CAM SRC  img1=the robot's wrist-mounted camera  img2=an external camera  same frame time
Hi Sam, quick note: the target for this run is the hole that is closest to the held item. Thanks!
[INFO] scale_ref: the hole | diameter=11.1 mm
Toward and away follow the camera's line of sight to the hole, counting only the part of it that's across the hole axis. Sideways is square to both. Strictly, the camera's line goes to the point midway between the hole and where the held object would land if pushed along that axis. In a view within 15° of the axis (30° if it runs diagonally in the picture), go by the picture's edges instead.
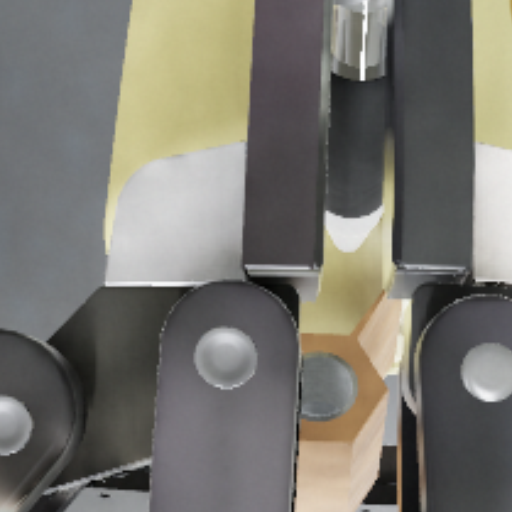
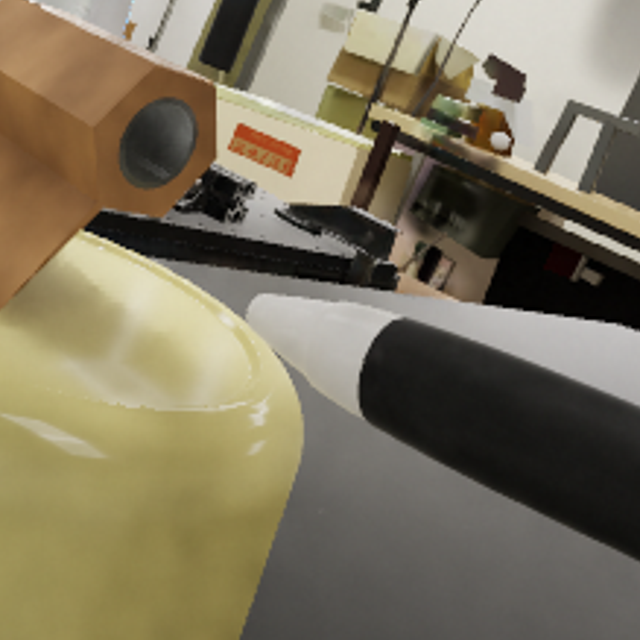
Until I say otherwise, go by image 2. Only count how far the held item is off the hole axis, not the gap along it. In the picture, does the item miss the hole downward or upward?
It misses downward in the picture.

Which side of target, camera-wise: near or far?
Near.

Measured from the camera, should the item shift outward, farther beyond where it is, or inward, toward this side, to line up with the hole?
Outward

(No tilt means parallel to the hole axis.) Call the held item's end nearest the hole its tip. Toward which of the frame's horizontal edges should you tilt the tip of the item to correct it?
Toward the top edge
